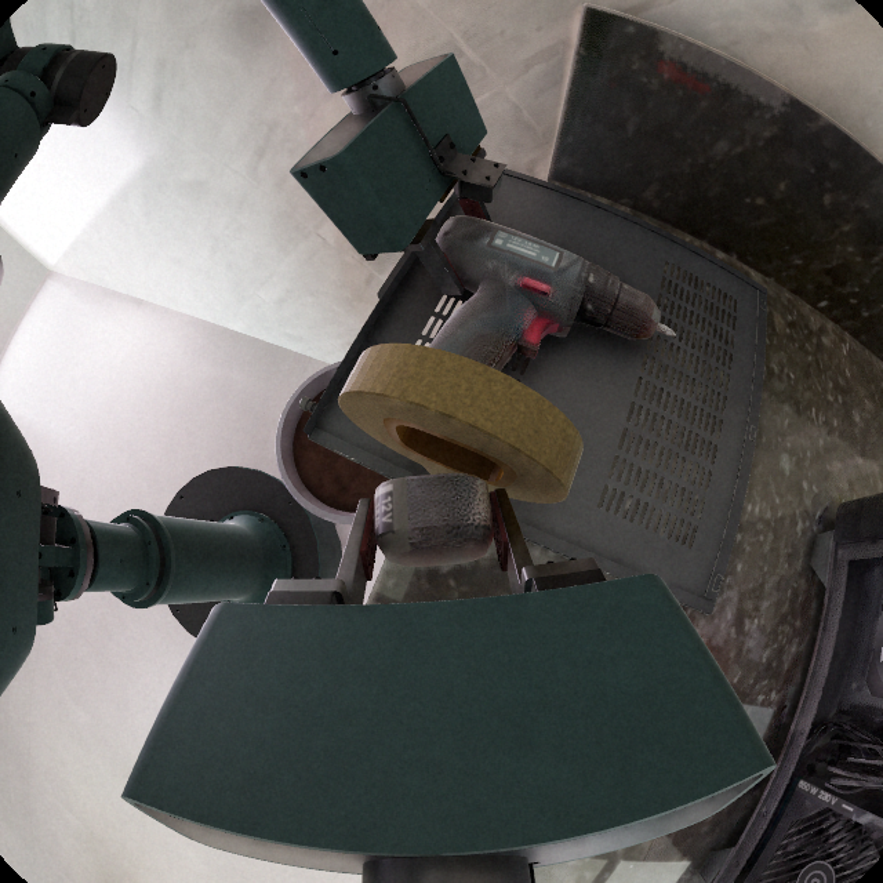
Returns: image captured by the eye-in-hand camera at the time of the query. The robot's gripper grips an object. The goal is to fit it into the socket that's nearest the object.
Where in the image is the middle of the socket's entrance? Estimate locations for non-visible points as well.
[449, 455]

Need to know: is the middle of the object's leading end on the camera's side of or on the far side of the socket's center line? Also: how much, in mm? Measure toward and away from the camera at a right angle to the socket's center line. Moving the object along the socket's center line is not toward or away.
Hard to tell from this view: probably between 7.0 mm to the camera's side and 7.0 mm to the far side. I'd look again from closer, or from another side.

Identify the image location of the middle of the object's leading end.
[432, 495]

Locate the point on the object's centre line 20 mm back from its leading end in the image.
[434, 535]

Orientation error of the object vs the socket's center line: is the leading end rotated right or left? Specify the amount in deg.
25 degrees left

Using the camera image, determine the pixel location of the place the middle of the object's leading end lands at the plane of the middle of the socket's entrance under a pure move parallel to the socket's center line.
[449, 455]

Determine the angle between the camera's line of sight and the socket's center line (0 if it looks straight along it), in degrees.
78

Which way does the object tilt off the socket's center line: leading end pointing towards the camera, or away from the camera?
Away

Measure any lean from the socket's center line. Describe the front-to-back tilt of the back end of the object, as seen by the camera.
Leaning toward the camera

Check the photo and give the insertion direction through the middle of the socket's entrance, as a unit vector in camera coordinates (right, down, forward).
[0.39, -0.89, 0.23]
